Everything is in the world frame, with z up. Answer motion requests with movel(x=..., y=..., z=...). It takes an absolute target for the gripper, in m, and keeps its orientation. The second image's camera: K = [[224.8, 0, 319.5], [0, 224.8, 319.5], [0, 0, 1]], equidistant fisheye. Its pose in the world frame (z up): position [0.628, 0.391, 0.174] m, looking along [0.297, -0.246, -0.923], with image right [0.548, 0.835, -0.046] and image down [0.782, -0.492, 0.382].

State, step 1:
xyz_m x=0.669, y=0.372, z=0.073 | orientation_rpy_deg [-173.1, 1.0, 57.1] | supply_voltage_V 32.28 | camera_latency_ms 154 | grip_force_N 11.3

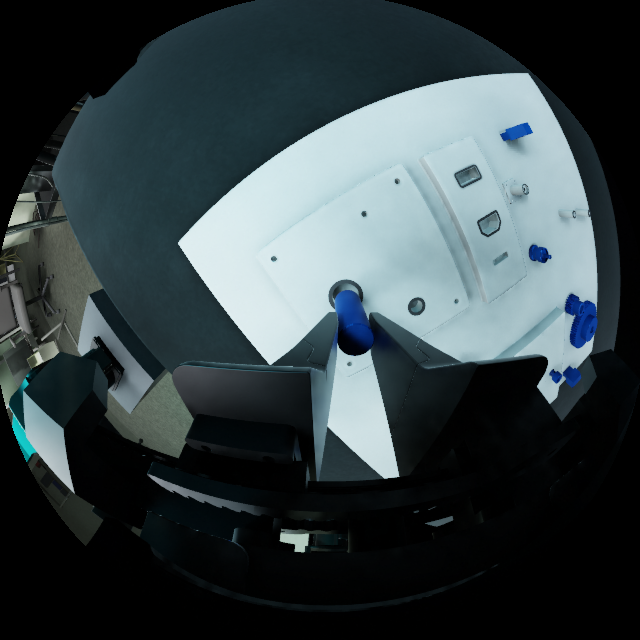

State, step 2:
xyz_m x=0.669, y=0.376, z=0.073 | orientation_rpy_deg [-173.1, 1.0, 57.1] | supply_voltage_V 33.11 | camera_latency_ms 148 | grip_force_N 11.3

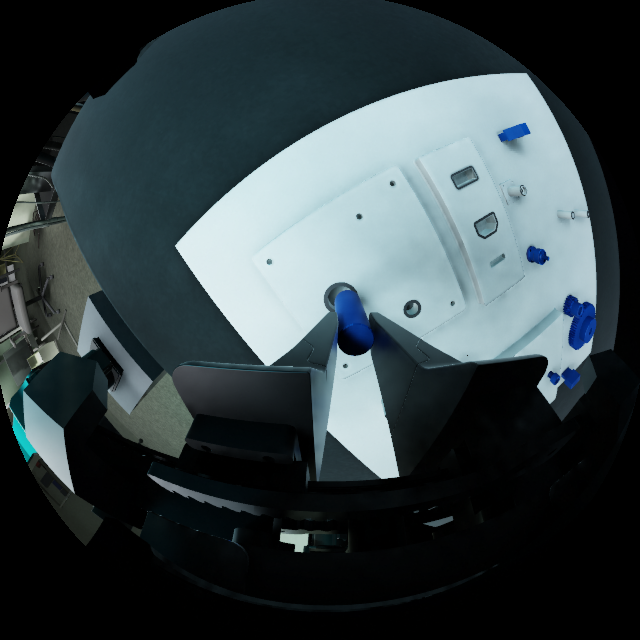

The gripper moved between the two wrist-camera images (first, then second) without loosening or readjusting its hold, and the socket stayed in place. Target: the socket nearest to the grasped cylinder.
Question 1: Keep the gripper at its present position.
movel(x=0.669, y=0.376, z=0.073)
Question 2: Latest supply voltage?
33.11 V
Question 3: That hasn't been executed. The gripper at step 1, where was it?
x=0.669, y=0.372, z=0.073
